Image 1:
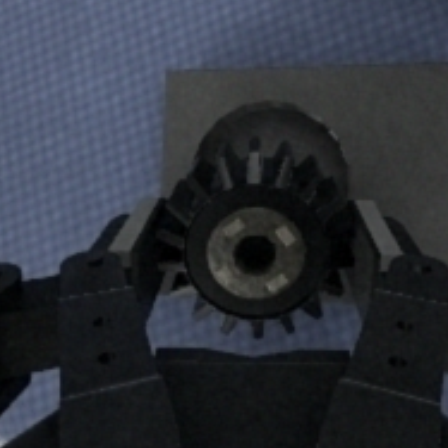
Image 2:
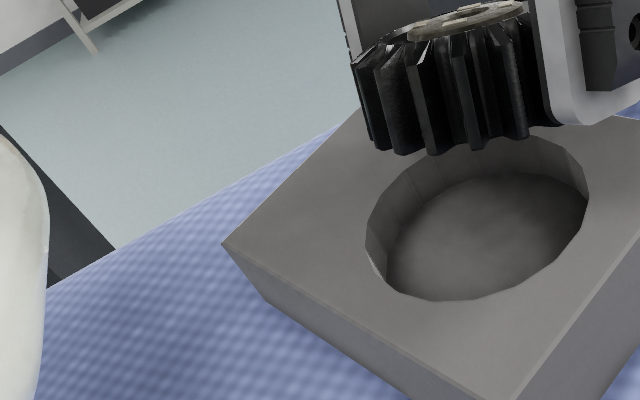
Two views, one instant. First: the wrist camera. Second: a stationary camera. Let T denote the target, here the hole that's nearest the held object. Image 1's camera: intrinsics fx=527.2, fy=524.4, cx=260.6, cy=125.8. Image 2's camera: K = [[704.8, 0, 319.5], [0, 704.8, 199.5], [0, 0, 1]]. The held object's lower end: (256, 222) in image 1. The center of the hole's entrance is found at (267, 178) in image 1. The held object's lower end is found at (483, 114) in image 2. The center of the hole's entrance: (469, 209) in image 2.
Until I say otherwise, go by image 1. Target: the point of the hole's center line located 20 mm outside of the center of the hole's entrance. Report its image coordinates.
(256, 174)

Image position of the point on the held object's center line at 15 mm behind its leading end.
(256, 243)

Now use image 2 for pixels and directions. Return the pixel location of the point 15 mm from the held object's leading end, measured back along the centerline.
(469, 49)

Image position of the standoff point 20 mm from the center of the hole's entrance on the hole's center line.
(441, 147)

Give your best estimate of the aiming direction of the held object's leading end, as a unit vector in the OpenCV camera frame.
[0.27, 0.91, 0.32]

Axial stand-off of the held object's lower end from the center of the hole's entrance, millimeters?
17.7 mm

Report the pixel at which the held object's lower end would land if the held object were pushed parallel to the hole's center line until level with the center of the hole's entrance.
(504, 170)

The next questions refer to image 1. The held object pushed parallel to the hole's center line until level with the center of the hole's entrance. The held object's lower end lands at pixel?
(266, 220)

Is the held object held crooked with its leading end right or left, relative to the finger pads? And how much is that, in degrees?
0°

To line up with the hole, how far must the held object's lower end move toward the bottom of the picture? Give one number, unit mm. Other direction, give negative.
-13.8

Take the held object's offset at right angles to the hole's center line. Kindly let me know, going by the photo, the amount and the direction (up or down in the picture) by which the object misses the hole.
Down, 13.8 mm

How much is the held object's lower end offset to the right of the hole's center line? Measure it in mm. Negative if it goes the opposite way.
-0.4

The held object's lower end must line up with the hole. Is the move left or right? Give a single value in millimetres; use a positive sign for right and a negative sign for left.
+0.4

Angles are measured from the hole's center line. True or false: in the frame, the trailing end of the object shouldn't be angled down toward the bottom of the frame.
True

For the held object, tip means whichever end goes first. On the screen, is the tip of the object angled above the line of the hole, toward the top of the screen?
Yes

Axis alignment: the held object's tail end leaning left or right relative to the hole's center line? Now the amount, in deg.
right, 9°

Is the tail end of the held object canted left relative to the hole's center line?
no
